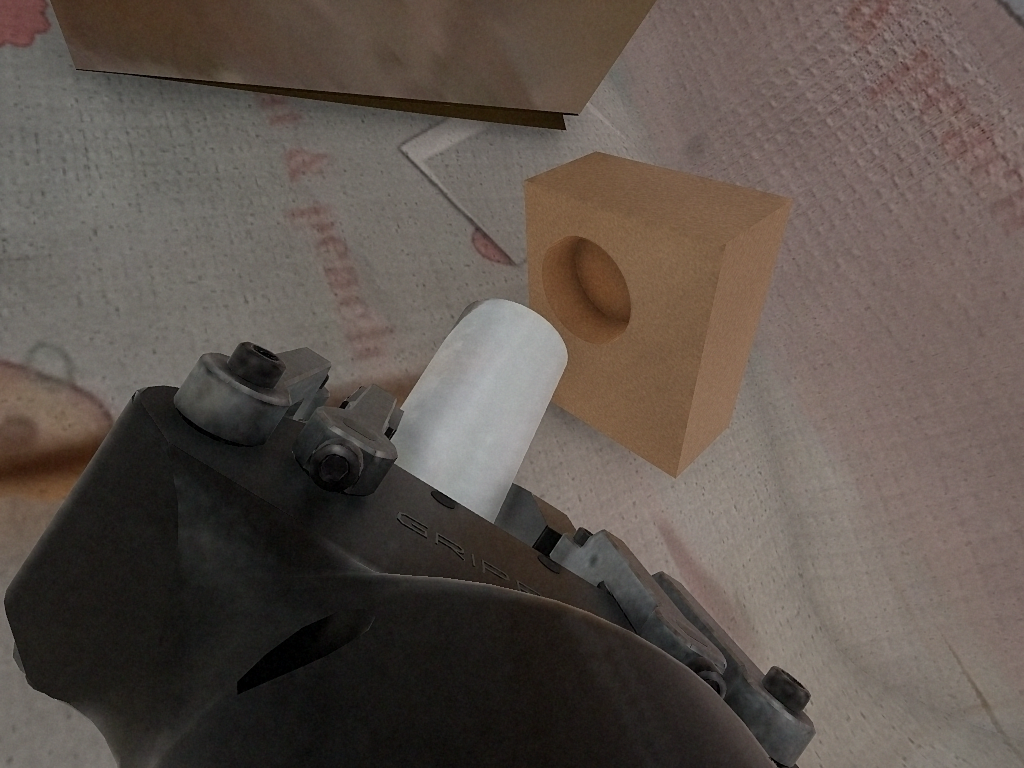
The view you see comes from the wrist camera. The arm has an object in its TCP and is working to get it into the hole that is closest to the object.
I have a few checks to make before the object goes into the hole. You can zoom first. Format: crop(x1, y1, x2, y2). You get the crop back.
crop(320, 180, 780, 640)
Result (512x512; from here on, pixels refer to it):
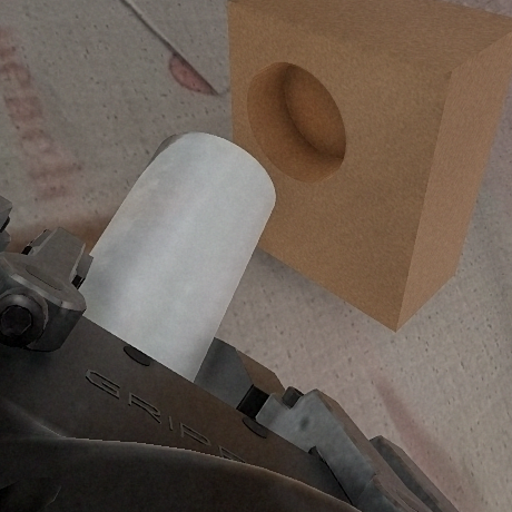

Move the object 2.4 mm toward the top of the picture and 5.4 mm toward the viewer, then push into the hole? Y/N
No. Tilt the object's rear end 24° toward the top of the picture and 8° away from the viewer, pivoting on its leading end. Then make that move, and guide it straight in.
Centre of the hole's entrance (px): [293, 125]
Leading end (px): [214, 180]
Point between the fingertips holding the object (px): [142, 302]
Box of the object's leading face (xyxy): [156, 131, 275, 223]
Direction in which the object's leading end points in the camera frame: [0.39, -0.75, 0.53]
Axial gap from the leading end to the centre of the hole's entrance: 35.9 mm
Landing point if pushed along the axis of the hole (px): [287, 136]
